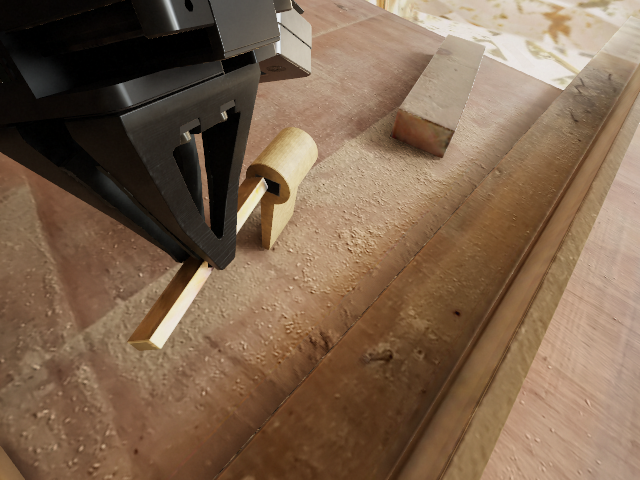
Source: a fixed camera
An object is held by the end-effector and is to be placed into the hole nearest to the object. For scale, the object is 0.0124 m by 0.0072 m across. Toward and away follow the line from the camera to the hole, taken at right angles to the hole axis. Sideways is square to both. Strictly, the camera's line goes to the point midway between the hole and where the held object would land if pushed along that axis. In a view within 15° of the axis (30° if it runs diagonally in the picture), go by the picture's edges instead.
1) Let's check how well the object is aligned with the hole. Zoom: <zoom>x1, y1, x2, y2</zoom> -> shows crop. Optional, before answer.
<zoom>210, 140, 310, 240</zoom>
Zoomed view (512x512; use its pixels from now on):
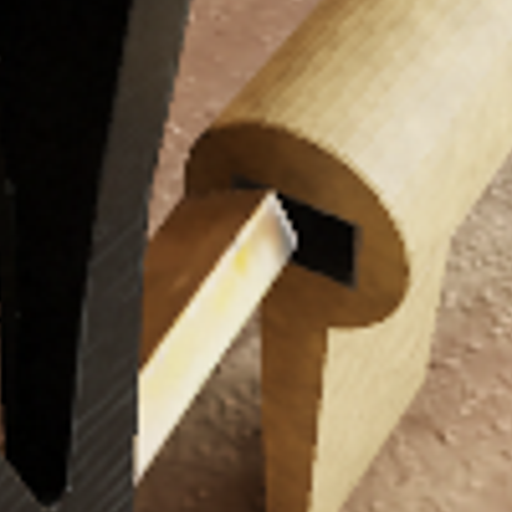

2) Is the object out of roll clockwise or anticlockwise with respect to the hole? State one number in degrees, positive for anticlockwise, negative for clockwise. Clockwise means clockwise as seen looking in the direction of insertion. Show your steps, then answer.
Across its leading end, its midline runs from (227, 188) to (257, 241)
Matched to the hole, that would run from (242, 190) to (242, 239)
So it's rolled about 29° anticlockwise
So: 29
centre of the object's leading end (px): (242, 215)
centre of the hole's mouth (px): (294, 232)
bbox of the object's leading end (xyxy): [181, 183, 303, 245]
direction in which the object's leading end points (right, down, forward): [0.31, -0.72, 0.62]
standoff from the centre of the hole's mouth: 2.7 mm
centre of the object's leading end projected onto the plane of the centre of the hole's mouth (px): (255, 200)
